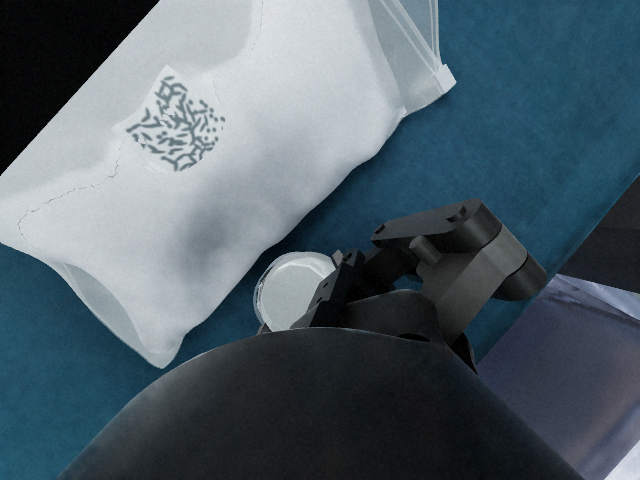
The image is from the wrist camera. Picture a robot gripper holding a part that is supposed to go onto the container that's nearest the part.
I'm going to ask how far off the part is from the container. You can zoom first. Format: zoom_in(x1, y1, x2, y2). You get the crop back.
zoom_in(230, 190, 410, 370)
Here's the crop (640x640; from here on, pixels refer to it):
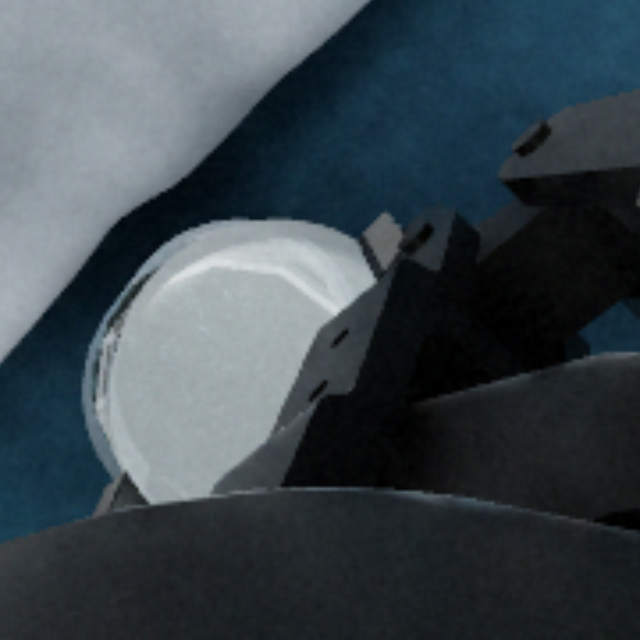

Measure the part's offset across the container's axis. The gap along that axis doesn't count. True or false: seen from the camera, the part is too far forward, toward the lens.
True

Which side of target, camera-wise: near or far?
Near.

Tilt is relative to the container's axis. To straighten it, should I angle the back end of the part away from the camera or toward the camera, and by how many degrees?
Toward the camera, 4.4 degrees

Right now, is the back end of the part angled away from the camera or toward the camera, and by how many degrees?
Away from the camera, 4.4 degrees
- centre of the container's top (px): (231, 391)
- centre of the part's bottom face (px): (274, 372)
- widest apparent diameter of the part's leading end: 316 px
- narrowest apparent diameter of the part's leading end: 294 px
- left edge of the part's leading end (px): (114, 363)
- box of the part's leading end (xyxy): [114, 219, 428, 516]
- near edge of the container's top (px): (244, 259)
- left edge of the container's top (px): (95, 379)
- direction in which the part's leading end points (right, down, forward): [-0.12, -0.19, 0.98]
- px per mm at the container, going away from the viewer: 5.5
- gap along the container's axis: 3.4 mm
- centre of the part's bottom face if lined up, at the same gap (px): (230, 398)
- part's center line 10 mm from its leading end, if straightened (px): (273, 391)
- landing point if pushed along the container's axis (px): (274, 366)
